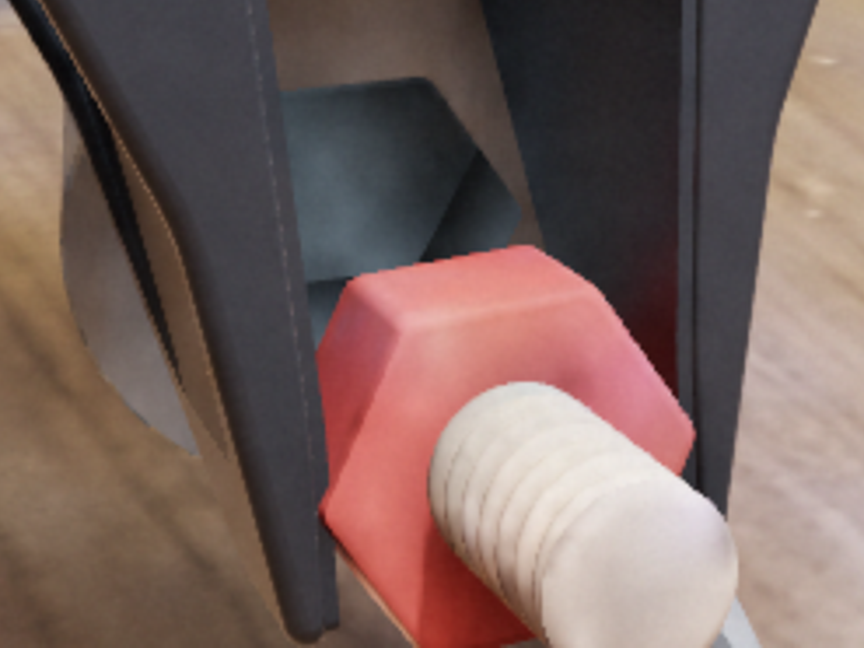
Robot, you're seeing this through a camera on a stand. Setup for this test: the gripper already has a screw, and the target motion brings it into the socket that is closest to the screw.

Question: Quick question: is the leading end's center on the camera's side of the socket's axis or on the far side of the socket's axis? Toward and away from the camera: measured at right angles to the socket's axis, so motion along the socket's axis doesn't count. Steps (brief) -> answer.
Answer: Leading end at (450, 417), socket at (347, 232)
Gap along the axis ≈ 31.6 mm
Pushed straight in, it lands at (398, 242)
Its miss has a component of 23.9 px away from the camera
Scale that way ≈ 12.1 px/mm
Offset = 23.9 / 12.1 = 2.0 mm
Final answer: Far side
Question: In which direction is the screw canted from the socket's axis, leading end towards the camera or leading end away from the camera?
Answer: Away
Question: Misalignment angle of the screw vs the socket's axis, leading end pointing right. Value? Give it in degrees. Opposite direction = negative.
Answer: -13
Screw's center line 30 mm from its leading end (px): (624, 571)
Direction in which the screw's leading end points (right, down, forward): [-0.40, -0.08, 0.91]
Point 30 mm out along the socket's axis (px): (387, 397)
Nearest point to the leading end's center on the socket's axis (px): (390, 407)
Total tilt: 14°
